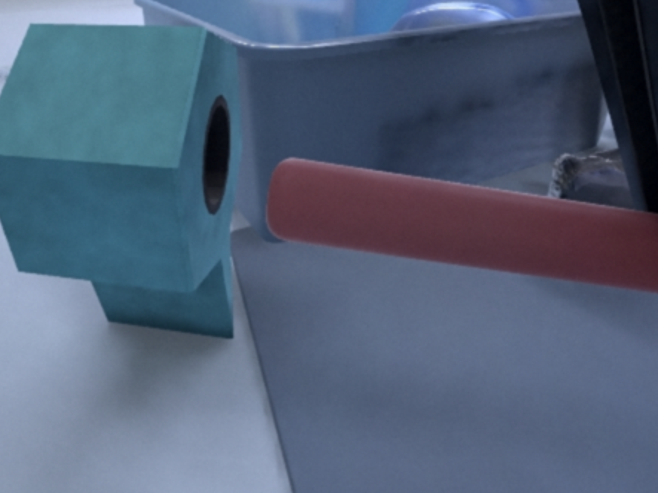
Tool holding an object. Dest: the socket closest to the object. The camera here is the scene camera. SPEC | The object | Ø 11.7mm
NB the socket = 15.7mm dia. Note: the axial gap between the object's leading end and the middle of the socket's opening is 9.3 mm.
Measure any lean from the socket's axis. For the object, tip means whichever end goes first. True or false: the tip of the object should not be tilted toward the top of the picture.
True

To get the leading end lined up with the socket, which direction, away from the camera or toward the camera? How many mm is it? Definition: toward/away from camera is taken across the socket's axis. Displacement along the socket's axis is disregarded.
5 mm away
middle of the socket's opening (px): [218, 154]
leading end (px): [270, 196]
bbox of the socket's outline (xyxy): [205, 104, 228, 205]
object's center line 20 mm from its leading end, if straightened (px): [415, 208]
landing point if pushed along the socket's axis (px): [207, 190]
